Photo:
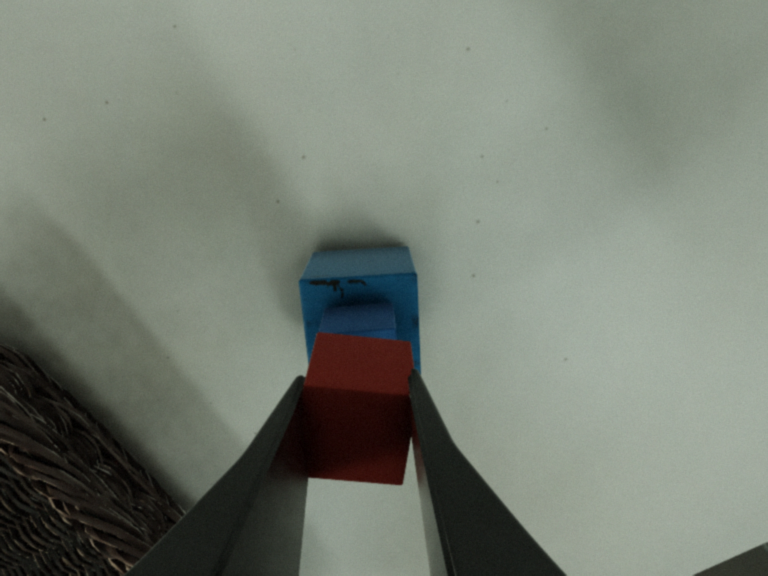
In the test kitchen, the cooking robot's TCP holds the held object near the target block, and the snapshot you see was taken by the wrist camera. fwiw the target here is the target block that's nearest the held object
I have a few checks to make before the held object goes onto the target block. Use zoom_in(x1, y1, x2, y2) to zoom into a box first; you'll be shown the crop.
zoom_in(260, 190, 580, 510)
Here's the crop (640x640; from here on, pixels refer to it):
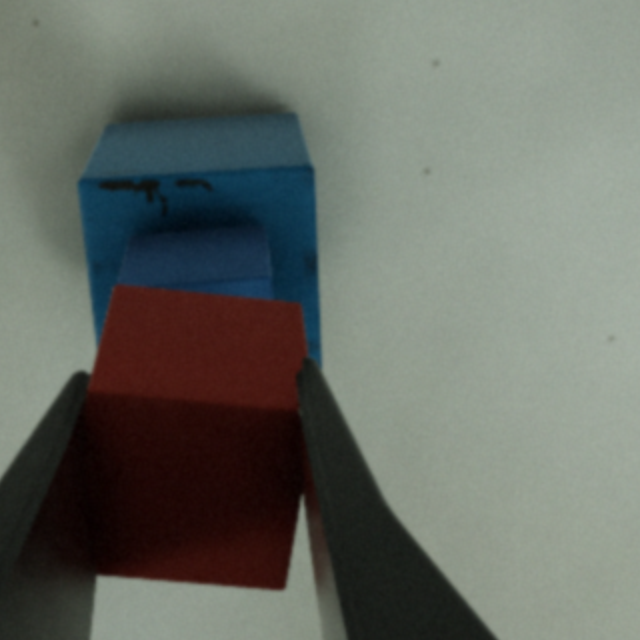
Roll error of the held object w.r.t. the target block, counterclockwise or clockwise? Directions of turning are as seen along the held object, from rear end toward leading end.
Clockwise
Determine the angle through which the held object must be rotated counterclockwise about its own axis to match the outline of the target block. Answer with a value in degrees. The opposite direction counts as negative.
+11
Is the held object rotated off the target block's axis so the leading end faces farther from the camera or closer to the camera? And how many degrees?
Closer, 4 deg
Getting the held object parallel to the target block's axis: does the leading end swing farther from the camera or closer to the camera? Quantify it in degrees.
Farther, 4 deg
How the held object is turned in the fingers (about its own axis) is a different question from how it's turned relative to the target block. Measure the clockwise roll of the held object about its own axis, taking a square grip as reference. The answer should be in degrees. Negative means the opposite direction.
+10
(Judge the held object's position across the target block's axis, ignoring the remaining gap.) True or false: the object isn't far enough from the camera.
True
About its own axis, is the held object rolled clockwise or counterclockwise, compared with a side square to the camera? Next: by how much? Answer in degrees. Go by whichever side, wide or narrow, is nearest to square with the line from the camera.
Clockwise, 3 deg
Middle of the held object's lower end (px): (198, 374)
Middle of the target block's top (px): (200, 354)
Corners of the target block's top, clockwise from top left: (113, 288), (272, 276), (282, 417), (131, 428)
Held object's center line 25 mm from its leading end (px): (192, 478)
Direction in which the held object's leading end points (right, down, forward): [-0.01, -0.38, 0.93]
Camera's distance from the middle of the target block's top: 18.5 cm
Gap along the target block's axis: 30 mm
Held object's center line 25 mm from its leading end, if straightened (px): (192, 466)
